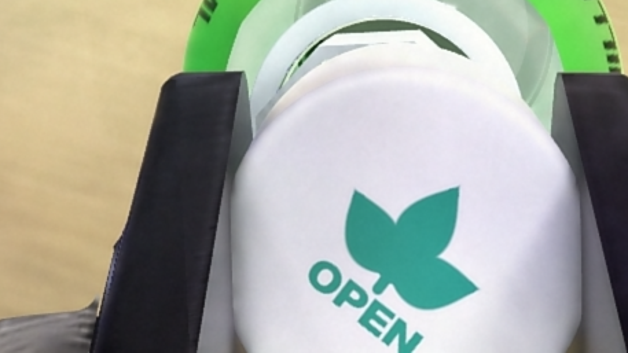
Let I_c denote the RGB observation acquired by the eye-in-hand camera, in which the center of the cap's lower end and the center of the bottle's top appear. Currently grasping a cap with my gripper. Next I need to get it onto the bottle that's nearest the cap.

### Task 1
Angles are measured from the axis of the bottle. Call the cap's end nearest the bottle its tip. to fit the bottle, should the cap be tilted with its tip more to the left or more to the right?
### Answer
right
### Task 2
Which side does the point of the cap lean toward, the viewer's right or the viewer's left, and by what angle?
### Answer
The viewer's left, 3.4°
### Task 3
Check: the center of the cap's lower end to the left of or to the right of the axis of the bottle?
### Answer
right
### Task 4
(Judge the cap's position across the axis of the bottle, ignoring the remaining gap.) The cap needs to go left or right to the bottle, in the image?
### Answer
Left
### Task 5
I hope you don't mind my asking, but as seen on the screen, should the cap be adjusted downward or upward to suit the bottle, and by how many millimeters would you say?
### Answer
Upward, 3 mm
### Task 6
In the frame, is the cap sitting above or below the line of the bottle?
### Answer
Below
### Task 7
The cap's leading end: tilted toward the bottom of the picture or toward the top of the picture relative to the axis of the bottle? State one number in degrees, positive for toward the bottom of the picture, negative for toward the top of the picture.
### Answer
0.3
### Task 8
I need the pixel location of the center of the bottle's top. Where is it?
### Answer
(373, 159)
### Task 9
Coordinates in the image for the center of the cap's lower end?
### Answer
(400, 198)
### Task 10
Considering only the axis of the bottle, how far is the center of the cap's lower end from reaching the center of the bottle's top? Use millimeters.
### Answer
Can't tell exactly from nearly end-on: probably 0 to 7 mm. A look from the side would help.
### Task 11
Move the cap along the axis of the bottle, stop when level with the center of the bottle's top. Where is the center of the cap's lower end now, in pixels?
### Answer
(401, 191)
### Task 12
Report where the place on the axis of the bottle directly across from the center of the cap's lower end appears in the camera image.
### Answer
(371, 166)
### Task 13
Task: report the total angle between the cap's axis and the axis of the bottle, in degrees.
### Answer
3.4°
